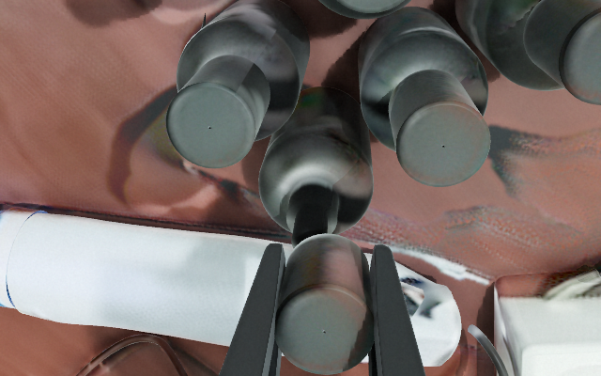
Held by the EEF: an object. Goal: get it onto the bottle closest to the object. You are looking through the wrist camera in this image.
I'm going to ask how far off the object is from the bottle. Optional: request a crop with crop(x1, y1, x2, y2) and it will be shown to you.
crop(240, 166, 450, 376)
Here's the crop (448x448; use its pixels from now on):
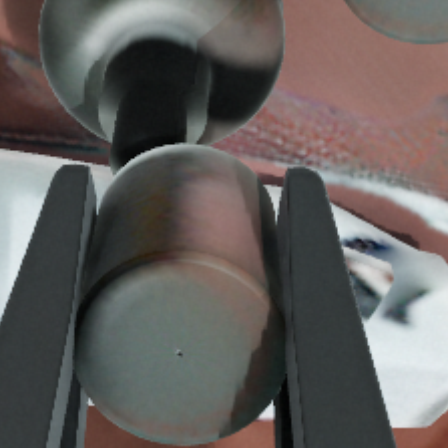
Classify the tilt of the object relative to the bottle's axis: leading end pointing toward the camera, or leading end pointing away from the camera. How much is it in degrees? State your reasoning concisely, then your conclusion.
If it were straight, the object would be seen about 34° from end-on
It's seen about 25° from end-on
Its tail end leans 34 - 25 = 9° toward the camera, so its leading end points away from the camera
Answer: away, 9°
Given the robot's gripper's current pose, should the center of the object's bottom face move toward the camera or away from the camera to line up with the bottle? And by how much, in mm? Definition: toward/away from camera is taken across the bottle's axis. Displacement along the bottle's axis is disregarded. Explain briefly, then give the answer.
Leading end at (186, 224), bottle at (146, 161)
Gap along the axis ≈ 5.5 mm
Pushed straight on, it lands at (188, 198)
Its miss has a component of 33.3 px away from the camera
Scale that way ≈ 7.12 px/mm
Offset = 33.3 / 7.12 = 4.7 mm
Answer: toward, 4.7 mm
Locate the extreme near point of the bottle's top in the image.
(149, 128)
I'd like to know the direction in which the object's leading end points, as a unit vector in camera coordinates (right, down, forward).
[0.07, -0.29, 0.95]
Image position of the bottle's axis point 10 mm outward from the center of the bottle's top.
(141, 208)
